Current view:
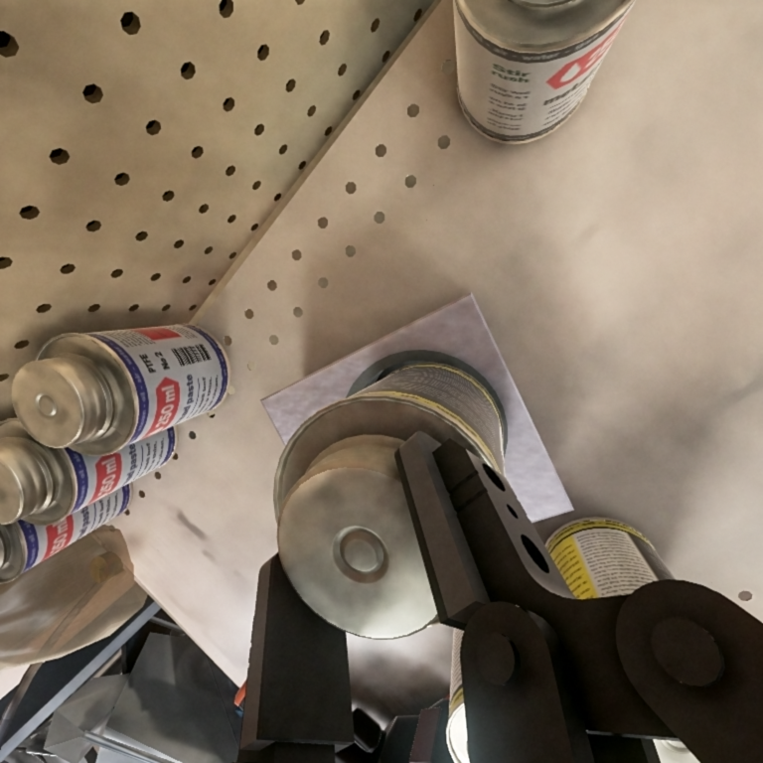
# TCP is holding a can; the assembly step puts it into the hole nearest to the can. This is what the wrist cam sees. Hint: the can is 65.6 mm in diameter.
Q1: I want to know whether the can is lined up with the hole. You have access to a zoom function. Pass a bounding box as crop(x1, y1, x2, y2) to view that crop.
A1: crop(240, 300, 660, 720)
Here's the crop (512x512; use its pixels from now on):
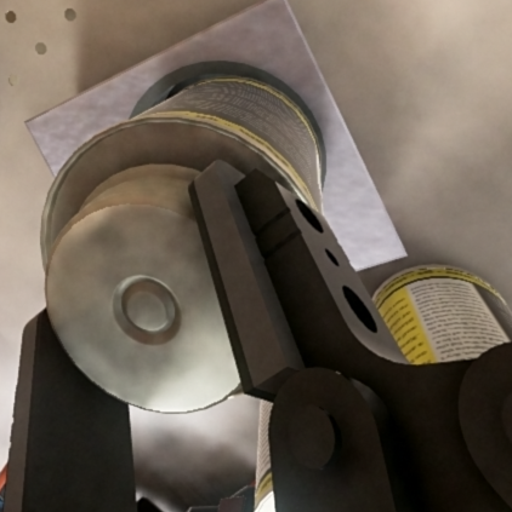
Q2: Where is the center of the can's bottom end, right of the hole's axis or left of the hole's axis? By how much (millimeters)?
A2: Right, 4.1 mm
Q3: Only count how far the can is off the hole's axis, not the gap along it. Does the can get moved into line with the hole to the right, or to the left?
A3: left
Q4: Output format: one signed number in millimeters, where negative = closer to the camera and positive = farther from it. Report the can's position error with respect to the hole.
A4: -5.0
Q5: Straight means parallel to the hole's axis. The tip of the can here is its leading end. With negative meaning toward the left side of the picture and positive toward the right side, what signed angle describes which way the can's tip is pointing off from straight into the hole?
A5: +4°
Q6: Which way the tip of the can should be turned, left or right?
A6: It should be turned to the left.
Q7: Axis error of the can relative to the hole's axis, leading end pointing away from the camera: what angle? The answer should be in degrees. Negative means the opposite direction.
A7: 2
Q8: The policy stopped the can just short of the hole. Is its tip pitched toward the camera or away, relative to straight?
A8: Its tip is pitched away from the camera.
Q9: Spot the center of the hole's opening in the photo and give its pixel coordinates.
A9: (219, 161)
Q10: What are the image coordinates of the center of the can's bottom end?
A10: (230, 161)
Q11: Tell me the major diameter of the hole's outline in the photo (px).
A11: 181 px
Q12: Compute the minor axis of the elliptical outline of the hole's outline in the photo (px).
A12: 167 px
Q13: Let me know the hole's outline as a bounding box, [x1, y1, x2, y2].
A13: [134, 74, 312, 243]
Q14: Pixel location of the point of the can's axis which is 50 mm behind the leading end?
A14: (202, 211)
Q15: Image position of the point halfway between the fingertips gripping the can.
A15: (152, 283)
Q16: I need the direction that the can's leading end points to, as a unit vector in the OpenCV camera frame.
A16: [0.28, -0.15, 0.95]
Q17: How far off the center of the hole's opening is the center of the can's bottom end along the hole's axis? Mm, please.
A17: 8.3 mm
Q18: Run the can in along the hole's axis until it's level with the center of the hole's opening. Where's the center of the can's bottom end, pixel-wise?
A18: (233, 154)
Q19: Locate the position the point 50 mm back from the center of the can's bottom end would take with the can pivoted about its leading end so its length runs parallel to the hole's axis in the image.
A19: (211, 221)
